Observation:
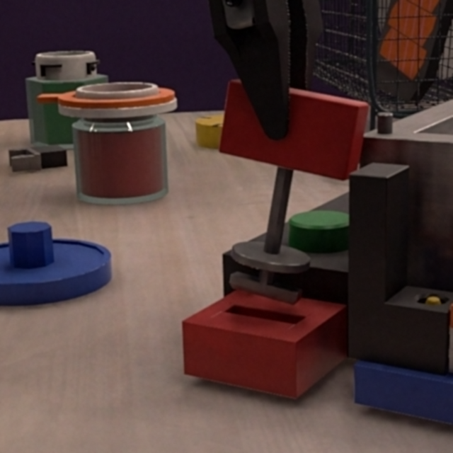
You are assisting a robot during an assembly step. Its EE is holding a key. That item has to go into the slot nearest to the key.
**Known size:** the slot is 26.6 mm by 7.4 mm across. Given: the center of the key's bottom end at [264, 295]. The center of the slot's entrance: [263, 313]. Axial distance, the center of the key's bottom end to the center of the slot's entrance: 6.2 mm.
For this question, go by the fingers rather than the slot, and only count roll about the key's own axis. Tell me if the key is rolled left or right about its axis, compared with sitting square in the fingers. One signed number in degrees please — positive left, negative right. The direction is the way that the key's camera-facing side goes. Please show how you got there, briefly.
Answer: Across its leading end, its midline runs from [232, 286] to [297, 305]
Square in the fingers, that would run from [234, 286] to [295, 306]
So it's rolled about 7° right
=> -7
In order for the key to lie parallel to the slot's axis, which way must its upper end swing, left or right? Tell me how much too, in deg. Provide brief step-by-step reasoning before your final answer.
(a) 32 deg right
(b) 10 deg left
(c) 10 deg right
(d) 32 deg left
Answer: Leading end at [264, 295]
50 mm back along its center line: [289, 147]
If it were straight, that would be at [261, 146]
The difference has a component of 28.1 px right
At about 3.15 px/mm, that's 28.1 / 3.15 = 8.9 mm
Its upper end leans asin(8.9 / 50) = 10° that way, so its leading end points left
=> b
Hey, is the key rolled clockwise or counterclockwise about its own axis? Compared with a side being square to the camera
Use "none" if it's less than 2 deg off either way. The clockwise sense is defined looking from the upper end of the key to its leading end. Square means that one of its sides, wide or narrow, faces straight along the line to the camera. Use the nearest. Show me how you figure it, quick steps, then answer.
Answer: Across its leading end, its midline runs from [232, 286] to [297, 305]
Square to the camera, that would run from [229, 289] to [299, 302]
So it's rolled about 20° clockwise
=> clockwise
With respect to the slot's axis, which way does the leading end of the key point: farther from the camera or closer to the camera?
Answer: closer
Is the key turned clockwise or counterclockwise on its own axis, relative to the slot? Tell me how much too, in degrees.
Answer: 6 deg counterclockwise
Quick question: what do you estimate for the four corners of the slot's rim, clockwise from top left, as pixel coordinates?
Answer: [223, 311], [234, 304], [305, 316], [294, 323]
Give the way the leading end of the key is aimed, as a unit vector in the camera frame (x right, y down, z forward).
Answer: [-0.15, 0.96, 0.23]
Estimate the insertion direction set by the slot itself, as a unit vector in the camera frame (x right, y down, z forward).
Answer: [0.03, 0.97, 0.25]
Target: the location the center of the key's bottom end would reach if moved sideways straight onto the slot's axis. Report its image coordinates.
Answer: [263, 295]
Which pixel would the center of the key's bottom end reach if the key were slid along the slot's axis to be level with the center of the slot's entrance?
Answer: [264, 313]
